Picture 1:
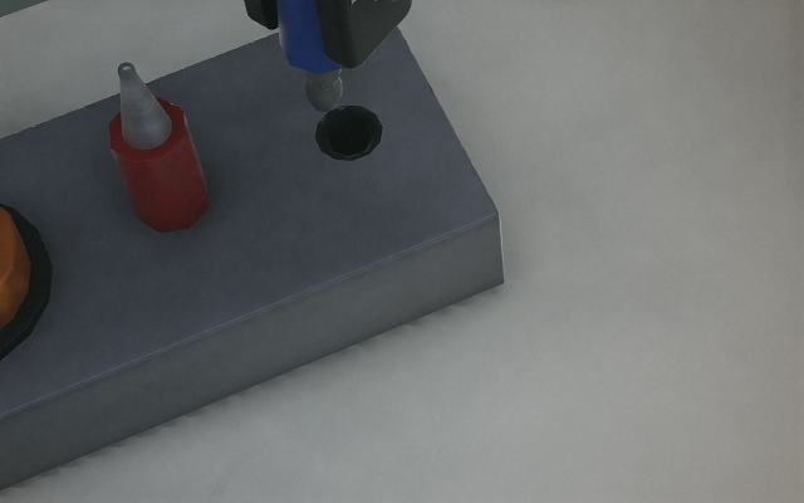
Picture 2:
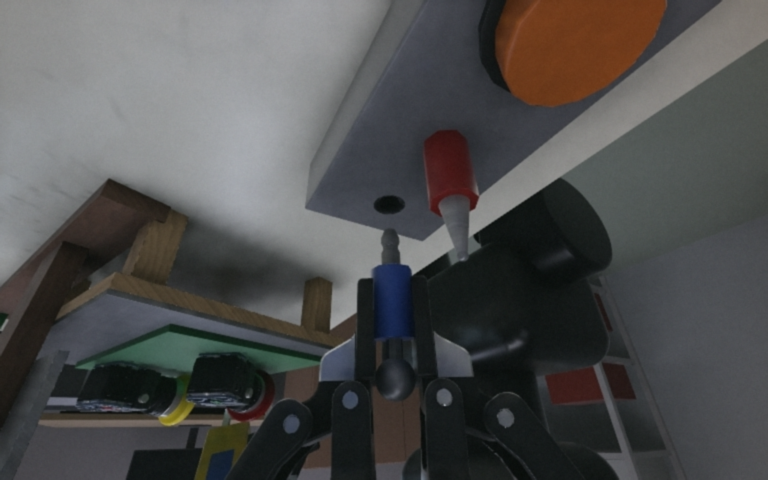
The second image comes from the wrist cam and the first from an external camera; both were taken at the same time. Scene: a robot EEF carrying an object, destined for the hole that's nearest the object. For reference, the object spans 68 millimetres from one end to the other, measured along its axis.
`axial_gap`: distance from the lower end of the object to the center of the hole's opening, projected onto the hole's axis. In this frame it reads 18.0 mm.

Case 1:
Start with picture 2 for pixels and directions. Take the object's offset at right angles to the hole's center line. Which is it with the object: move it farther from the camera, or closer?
Move it farther from the camera, 5.9 mm.
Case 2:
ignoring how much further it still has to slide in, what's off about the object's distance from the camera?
it's too close
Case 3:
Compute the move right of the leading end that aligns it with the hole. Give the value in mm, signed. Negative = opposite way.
0.3
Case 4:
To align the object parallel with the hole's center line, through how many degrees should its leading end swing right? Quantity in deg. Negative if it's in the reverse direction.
0
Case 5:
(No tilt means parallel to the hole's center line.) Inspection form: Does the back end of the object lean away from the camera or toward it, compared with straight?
The back end leans 8° away from the camera.
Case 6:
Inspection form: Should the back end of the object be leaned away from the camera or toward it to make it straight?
The back end should be leaned 8° toward the camera.
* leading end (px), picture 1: (324, 104)
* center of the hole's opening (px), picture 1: (348, 132)
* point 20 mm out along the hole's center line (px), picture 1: (338, 79)
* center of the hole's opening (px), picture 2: (389, 205)
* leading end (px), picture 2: (389, 230)
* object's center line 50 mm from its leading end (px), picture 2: (394, 350)
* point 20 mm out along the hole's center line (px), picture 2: (390, 240)
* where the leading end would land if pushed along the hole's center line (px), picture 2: (388, 197)
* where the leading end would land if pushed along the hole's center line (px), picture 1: (334, 151)
